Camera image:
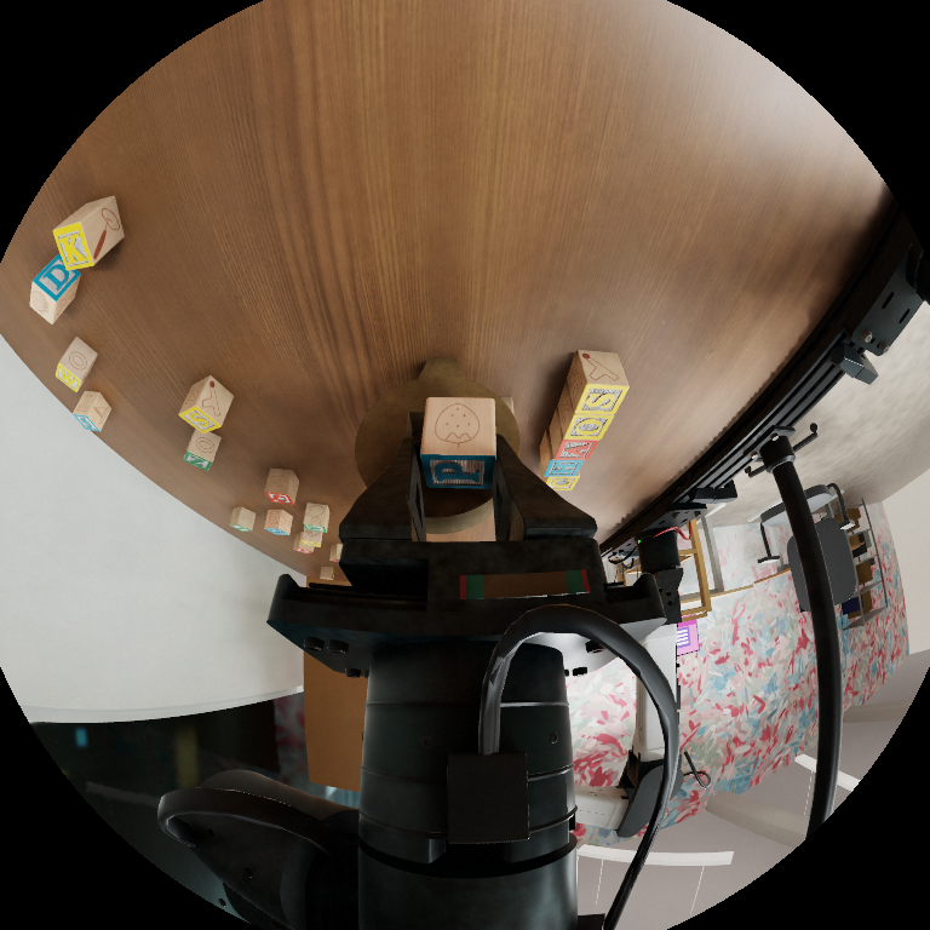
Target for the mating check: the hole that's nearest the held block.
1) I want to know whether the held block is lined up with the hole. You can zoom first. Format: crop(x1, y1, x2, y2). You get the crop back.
crop(370, 370, 570, 570)
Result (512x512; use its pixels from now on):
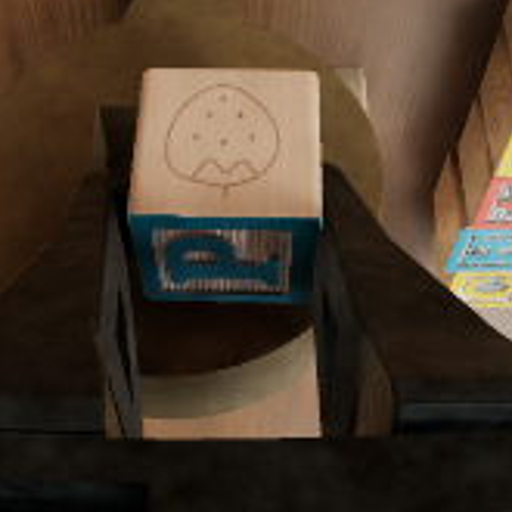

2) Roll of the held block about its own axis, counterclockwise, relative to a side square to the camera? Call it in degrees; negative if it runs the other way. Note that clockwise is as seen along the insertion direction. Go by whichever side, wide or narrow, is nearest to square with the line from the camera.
-3

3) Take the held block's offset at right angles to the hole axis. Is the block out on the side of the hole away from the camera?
No

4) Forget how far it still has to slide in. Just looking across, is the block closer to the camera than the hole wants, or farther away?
closer

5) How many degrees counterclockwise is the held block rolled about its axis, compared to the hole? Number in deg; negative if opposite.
0

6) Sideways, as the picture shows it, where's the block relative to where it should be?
Too far right

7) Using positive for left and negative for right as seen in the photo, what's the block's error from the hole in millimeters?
-11.0 mm

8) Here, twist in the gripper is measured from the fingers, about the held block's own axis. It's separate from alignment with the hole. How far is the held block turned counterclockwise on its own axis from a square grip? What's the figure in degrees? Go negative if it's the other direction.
-2

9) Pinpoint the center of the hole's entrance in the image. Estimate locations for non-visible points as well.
[169, 171]

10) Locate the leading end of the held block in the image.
[230, 231]

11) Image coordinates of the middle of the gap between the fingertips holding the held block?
[228, 185]

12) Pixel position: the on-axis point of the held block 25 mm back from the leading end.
[227, 154]

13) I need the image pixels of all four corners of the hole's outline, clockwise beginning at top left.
[96, 106], [252, 106], [250, 244], [79, 242]

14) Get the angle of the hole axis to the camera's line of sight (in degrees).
34°

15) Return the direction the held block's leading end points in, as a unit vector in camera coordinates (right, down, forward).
[0.01, 0.50, 0.87]

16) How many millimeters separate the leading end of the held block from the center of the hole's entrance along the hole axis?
7.5 mm

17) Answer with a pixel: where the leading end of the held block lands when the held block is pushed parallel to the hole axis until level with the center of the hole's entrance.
[230, 250]

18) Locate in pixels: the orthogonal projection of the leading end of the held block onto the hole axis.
[166, 150]

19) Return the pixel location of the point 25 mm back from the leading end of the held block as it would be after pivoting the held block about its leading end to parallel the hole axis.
[227, 157]
